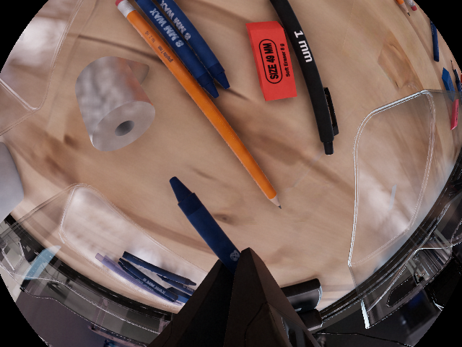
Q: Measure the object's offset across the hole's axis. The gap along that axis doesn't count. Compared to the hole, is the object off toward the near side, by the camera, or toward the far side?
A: Toward the far side, 4 mm.

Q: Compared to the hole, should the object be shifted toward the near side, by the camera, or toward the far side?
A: Toward the near side, 4 mm.

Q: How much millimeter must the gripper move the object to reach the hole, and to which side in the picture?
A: 6 mm to the left
